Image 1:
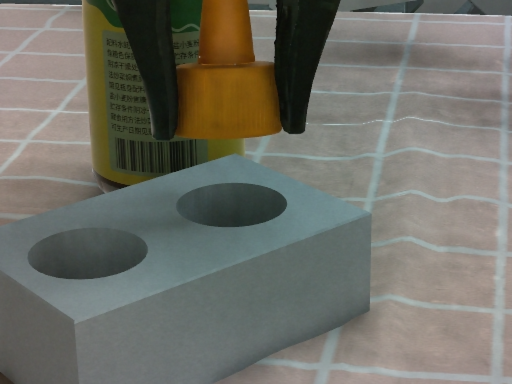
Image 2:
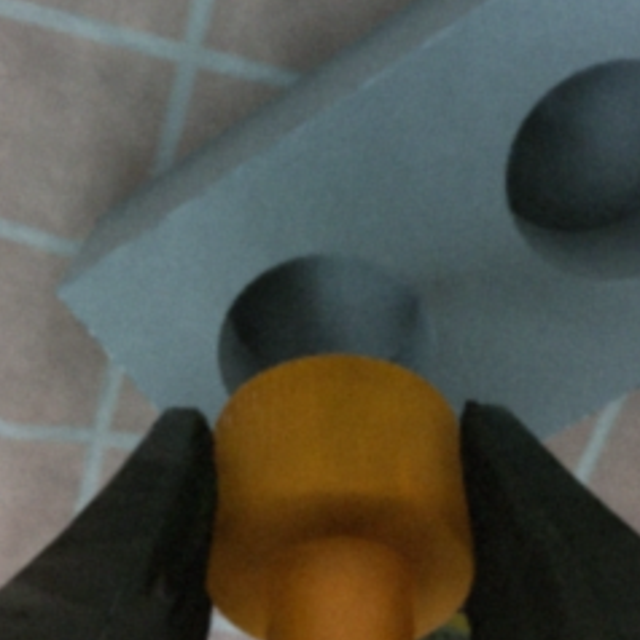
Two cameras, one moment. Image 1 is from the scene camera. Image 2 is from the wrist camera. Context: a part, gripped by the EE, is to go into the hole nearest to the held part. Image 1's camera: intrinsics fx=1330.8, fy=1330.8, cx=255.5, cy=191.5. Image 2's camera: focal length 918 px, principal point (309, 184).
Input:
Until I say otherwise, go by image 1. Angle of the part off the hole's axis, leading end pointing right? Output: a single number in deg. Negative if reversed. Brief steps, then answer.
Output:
Leading end at (227, 132)
30 mm back along its center line: (224, 27)
If it were straight, that would be at (225, 31)
The difference has a component of 0.8 px left
At about 3.55 px/mm, that's 0.8 / 3.55 = 0.2 mm
Its rear end leans asin(0.2 / 30) = 0° that way
=> 0
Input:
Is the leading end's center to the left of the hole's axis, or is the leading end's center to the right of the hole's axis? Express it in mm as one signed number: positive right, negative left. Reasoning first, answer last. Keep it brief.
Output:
Leading end at (227, 132), hole at (231, 204)
Gap along the axis ≈ 22.3 mm
Pushed straight in, it lands at (229, 203)
Its miss has a component of 1.9 px left
Scale that way ≈ 3.4 px/mm
Offset = 1.9 / 3.4 = 0.6 mm
=> -0.6
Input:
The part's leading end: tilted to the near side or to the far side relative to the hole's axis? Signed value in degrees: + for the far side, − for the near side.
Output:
-14
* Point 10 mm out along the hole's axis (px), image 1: (230, 172)
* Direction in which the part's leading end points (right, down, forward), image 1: [0.03, 0.99, 0.16]
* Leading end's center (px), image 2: (335, 444)
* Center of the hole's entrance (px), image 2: (327, 354)
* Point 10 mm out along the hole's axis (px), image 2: (329, 389)
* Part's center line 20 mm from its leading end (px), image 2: (340, 586)
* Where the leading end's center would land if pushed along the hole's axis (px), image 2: (330, 358)
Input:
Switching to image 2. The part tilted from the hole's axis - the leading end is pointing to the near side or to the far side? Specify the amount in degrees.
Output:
Near side, 13 degrees
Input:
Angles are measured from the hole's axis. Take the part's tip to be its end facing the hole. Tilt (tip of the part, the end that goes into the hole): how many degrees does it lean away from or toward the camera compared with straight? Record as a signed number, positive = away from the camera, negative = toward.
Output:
-13°
